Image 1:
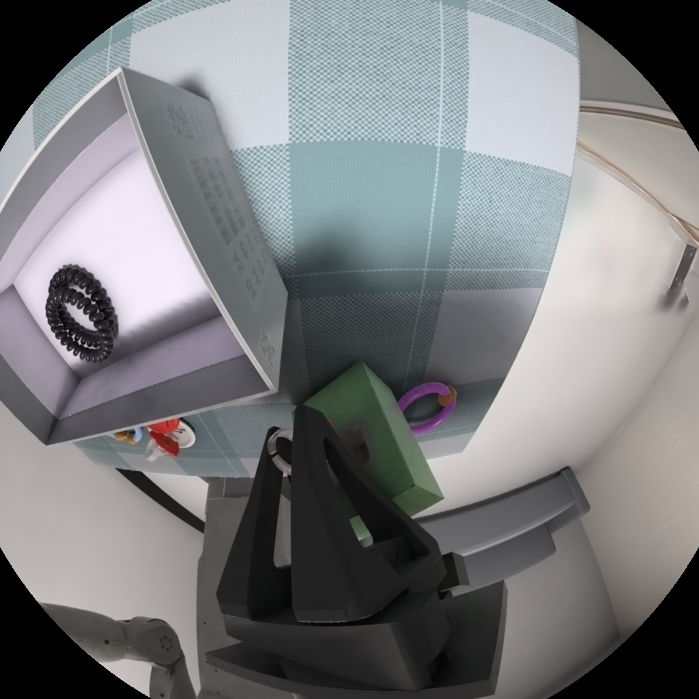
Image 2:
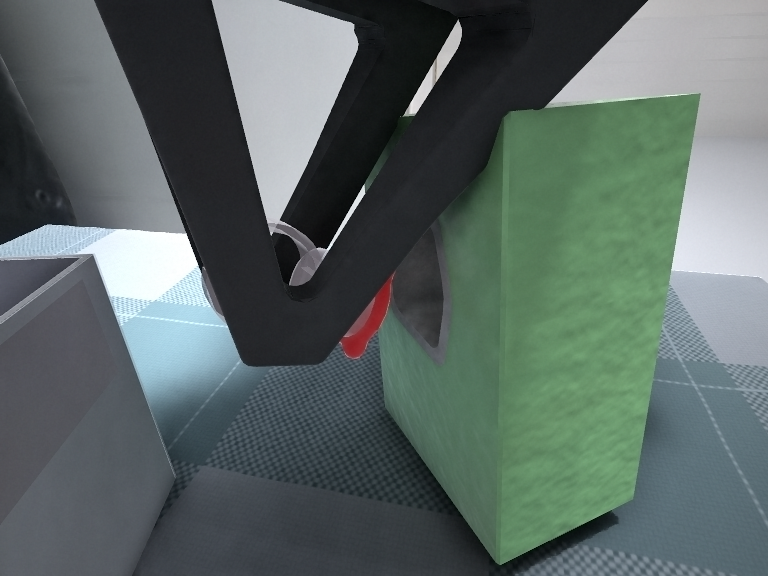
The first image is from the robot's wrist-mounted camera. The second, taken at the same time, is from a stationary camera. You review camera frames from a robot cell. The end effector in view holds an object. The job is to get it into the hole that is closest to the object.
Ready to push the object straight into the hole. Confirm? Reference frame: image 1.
Not yet. Swing the object's rear end 26 degrees toward the top of the picture and 16 degrees further from the camera, pivoting on its leading end. Then push it straight in.
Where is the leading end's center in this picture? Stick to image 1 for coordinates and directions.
[324, 443]
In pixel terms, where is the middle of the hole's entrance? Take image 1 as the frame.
[344, 453]
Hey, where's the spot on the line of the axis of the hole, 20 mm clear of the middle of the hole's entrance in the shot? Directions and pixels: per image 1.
[317, 438]
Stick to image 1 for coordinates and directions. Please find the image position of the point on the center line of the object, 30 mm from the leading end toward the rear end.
[277, 454]
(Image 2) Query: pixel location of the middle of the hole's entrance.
[414, 278]
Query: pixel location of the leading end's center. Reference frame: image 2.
[362, 298]
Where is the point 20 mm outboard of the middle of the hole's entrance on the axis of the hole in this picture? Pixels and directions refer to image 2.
[325, 298]
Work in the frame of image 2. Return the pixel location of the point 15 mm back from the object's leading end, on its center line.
[298, 284]
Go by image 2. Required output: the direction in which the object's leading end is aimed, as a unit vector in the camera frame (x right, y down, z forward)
[0.76, 0.19, 0.62]
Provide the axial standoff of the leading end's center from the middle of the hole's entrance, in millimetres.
12.6 mm
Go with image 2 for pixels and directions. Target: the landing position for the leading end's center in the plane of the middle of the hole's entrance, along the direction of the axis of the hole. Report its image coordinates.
[417, 285]
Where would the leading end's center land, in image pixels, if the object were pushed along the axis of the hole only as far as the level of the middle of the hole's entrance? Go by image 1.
[341, 452]
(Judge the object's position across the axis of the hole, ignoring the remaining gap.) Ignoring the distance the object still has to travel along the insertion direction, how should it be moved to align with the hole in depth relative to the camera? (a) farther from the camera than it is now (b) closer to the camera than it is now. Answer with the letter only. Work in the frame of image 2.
a
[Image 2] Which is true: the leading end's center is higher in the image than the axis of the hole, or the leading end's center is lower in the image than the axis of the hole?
lower
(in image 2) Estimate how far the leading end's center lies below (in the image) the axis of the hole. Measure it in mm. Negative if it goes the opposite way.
1.7
